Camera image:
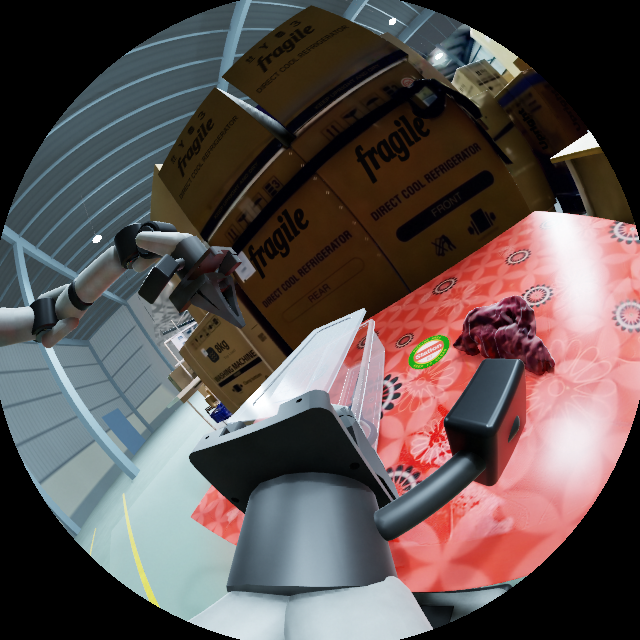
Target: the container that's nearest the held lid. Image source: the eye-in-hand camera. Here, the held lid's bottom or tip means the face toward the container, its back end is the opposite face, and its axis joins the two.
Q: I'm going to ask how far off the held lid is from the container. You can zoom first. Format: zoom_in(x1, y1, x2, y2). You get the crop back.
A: zoom_in(150, 250, 440, 540)
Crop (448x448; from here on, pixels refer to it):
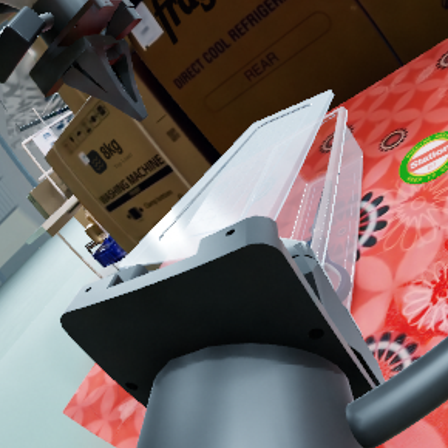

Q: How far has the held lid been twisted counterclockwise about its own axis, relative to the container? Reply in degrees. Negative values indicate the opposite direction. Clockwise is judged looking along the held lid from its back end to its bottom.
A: 1

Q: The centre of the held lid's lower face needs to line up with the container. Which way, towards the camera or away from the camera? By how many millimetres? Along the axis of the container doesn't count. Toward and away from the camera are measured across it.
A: Can't tell exactly from this view: probably between 6 mm towards and 10 mm away. I'd look again from closer, or from another side.
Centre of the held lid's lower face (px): (255, 162)
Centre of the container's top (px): (283, 194)
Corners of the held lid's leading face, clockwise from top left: (255, 127), (334, 93), (257, 256), (119, 275)
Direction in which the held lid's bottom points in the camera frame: [0.47, 0.87, 0.14]
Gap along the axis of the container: 41 mm
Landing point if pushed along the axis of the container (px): (283, 194)
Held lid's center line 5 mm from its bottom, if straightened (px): (252, 158)
